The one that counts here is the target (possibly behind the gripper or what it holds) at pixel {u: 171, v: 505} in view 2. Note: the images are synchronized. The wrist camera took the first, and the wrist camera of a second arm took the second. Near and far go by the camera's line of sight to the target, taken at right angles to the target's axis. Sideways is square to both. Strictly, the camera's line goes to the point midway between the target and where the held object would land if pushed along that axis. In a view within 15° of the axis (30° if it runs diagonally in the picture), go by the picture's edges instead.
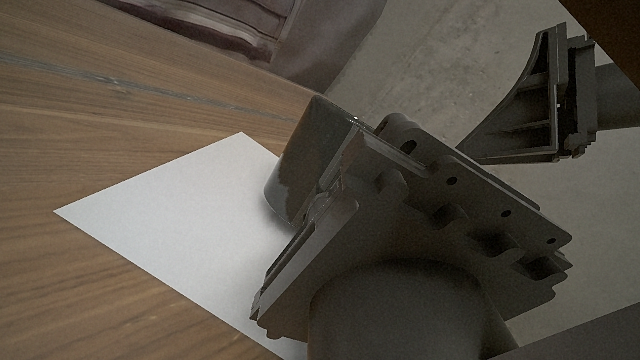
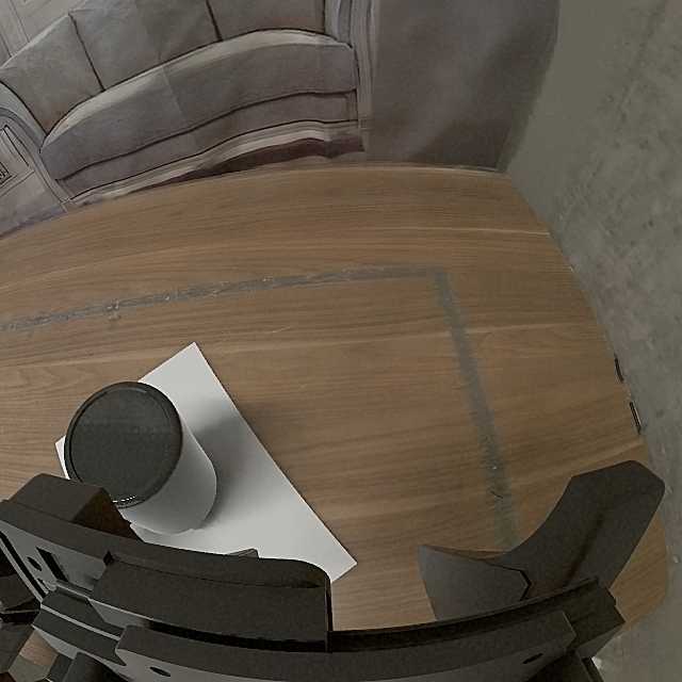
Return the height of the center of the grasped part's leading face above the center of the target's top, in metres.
0.0200 m
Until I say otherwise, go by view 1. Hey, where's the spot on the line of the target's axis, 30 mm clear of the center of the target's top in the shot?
x=312, y=213
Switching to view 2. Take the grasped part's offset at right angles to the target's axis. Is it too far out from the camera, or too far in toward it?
Too far in toward the camera, 3.3 mm.
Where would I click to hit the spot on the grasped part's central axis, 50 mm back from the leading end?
x=147, y=466
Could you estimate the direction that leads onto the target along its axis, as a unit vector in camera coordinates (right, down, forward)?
[-0.01, 0.50, 0.86]
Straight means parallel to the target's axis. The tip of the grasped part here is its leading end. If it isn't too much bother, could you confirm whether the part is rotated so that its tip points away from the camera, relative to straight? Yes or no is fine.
Yes
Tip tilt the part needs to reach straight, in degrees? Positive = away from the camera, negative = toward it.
-4°
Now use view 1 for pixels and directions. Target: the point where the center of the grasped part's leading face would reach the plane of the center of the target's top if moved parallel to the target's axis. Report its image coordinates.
x=294, y=218
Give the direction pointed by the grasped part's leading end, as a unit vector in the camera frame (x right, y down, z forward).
[-0.50, 0.81, 0.31]
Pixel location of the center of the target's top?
x=298, y=232
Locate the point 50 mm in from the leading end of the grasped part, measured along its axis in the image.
x=327, y=167
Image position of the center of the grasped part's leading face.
x=303, y=206
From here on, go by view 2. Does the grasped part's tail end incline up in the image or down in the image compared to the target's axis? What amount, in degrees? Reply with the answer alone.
up, 10°
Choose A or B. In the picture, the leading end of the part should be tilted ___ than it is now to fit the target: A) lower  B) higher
B
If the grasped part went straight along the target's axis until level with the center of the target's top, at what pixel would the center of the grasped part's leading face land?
x=177, y=488
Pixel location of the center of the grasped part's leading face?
x=168, y=485
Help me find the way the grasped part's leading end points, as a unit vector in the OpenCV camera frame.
[-0.10, 0.63, 0.77]
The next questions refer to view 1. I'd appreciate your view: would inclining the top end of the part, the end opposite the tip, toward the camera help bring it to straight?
Yes
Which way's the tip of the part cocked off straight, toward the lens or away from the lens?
Toward
